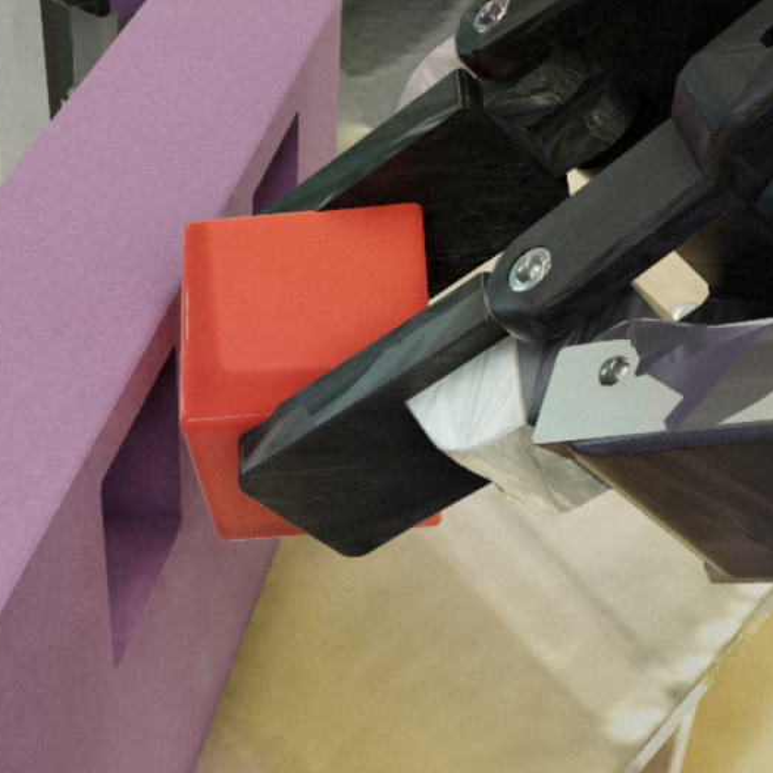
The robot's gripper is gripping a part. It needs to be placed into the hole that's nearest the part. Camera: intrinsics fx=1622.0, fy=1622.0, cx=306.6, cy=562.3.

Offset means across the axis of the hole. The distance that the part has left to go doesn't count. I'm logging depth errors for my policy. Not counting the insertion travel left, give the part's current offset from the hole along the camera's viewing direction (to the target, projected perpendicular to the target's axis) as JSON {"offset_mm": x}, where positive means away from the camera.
{"offset_mm": -7}
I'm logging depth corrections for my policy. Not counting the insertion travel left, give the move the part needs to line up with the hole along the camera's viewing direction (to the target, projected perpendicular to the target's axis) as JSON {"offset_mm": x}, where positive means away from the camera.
{"offset_mm": 7}
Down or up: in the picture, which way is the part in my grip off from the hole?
up
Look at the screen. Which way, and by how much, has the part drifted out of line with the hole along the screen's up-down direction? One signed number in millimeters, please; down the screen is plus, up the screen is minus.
-16 mm
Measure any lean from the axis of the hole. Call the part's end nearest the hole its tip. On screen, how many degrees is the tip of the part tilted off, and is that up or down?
13°, down
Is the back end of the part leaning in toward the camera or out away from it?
away
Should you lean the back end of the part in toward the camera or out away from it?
toward
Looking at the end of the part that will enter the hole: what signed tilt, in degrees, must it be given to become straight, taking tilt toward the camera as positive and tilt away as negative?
-4°
